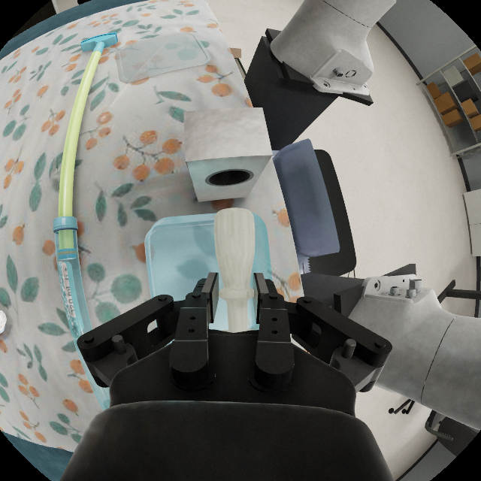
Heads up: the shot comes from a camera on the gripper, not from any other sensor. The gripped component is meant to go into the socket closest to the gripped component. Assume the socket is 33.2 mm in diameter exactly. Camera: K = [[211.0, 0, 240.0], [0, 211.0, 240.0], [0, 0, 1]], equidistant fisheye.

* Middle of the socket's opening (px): (229, 178)
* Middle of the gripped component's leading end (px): (233, 213)
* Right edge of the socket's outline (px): (250, 176)
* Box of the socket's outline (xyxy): [208, 170, 250, 185]
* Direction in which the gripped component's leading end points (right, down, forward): [-0.04, -0.98, 0.18]
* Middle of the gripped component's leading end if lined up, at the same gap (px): (233, 213)
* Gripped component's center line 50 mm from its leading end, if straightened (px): (242, 277)

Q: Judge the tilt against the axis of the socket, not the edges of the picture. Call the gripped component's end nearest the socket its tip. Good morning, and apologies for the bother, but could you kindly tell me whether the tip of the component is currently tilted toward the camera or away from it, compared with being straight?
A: Away

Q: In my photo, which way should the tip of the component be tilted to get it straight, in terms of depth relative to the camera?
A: Toward the camera

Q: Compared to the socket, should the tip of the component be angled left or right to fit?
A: Left.

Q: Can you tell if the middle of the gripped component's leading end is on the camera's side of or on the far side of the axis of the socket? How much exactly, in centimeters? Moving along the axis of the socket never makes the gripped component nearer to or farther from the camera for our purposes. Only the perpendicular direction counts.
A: Can't tell exactly from this view: probably between 0.30 cm to the camera's side and 0.70 cm to the far side. I'd look again from closer, or from another side.
